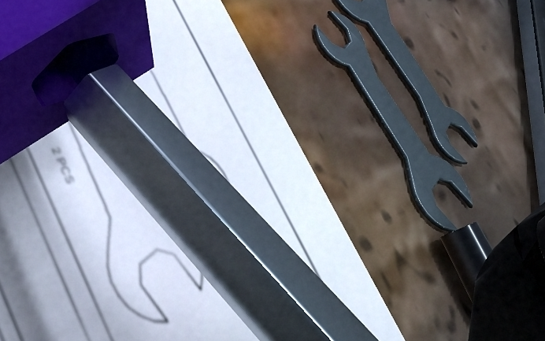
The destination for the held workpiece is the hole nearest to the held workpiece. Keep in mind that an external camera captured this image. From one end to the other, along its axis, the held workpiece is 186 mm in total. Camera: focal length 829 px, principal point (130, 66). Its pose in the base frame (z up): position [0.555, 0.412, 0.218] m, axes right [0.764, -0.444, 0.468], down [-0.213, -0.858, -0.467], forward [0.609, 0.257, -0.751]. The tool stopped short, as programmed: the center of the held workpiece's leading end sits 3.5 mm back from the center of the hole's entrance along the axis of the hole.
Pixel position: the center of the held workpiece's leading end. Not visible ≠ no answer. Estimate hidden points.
(92, 92)
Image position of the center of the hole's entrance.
(76, 70)
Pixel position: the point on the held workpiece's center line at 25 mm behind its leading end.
(159, 166)
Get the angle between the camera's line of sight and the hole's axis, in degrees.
62°
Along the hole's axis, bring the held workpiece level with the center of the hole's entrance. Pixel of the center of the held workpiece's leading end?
(84, 81)
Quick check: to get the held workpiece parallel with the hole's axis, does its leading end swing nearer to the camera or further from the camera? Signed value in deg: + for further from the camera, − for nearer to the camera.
0
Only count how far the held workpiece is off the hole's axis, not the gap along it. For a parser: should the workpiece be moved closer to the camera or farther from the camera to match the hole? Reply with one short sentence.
It should be moved closer to the camera.
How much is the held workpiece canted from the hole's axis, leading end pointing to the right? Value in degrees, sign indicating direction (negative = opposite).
-5
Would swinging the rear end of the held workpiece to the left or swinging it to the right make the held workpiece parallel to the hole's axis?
left
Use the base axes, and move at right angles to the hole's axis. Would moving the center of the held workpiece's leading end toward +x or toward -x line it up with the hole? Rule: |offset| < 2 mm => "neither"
-x
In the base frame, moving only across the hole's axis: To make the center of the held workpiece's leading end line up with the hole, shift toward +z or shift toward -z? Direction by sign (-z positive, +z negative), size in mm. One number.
-5.1
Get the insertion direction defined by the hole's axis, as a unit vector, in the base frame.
[0.00, 0.97, -0.26]
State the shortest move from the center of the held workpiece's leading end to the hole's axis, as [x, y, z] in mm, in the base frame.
[-4.3, 1.4, 5.1]
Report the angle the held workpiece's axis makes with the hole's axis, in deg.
5°
